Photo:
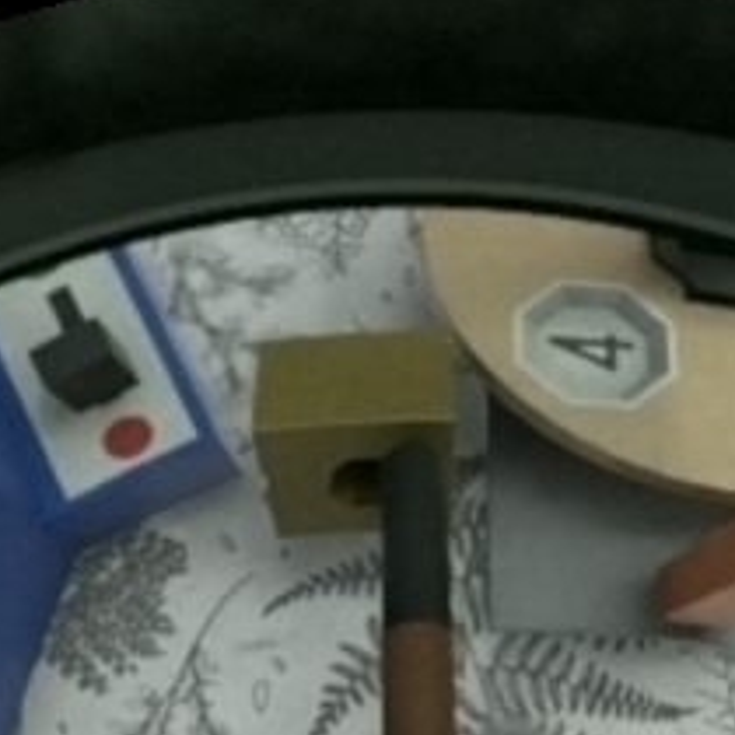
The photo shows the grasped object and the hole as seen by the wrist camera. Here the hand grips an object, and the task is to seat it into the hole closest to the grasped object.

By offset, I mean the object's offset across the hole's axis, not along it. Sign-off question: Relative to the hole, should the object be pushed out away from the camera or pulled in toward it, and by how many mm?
Out away from the camera, 11 mm
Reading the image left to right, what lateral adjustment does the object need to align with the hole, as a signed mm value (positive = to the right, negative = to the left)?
-9 mm
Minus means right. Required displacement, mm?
9 mm
